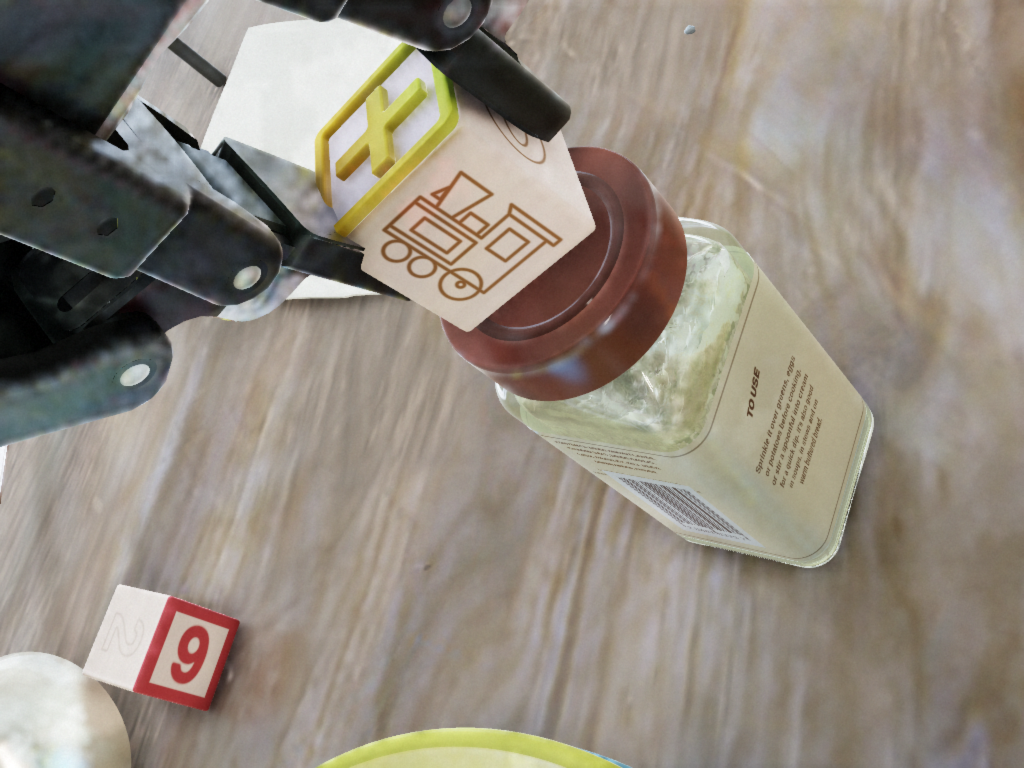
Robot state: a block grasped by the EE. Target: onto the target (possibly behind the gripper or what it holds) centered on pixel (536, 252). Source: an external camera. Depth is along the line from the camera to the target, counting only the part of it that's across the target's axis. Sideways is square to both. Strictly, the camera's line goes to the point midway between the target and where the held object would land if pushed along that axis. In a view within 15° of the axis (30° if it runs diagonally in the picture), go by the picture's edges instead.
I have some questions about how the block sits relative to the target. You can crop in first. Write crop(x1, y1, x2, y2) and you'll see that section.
crop(330, 60, 820, 550)
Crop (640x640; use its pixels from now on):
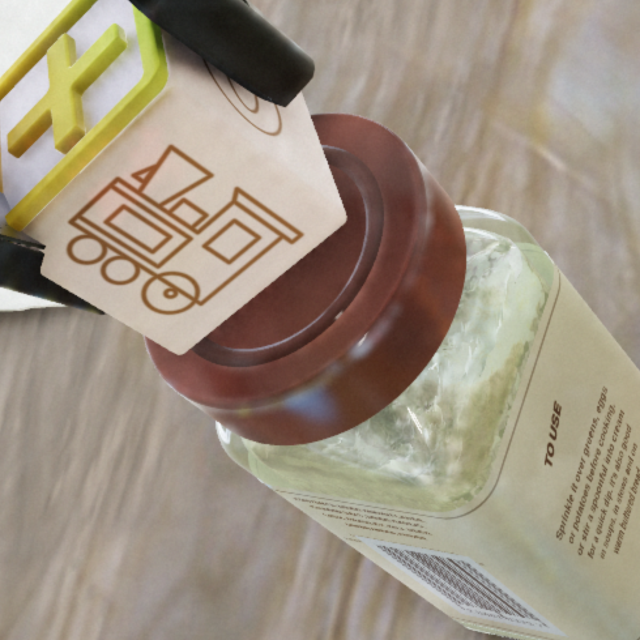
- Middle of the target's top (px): (269, 251)
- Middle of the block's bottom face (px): (241, 218)
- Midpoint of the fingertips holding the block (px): (163, 141)
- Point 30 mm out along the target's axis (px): (129, 120)
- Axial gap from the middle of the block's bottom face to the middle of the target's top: 10 mm
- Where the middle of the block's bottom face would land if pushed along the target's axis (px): (282, 256)
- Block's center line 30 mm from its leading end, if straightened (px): (90, 75)
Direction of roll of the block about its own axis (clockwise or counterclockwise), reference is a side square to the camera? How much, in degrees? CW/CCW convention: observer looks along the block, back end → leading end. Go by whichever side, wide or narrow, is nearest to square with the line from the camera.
Clockwise, 23 degrees
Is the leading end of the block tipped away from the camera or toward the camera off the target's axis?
Toward
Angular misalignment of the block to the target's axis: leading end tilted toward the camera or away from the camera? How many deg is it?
Toward, 7 degrees
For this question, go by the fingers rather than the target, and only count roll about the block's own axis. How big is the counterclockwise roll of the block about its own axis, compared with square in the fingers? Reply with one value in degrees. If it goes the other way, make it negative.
-13
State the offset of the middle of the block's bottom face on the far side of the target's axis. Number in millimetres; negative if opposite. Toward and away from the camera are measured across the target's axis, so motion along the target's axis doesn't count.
-3
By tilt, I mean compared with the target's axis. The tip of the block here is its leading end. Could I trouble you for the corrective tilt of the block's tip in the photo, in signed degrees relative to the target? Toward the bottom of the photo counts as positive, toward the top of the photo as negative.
+6°
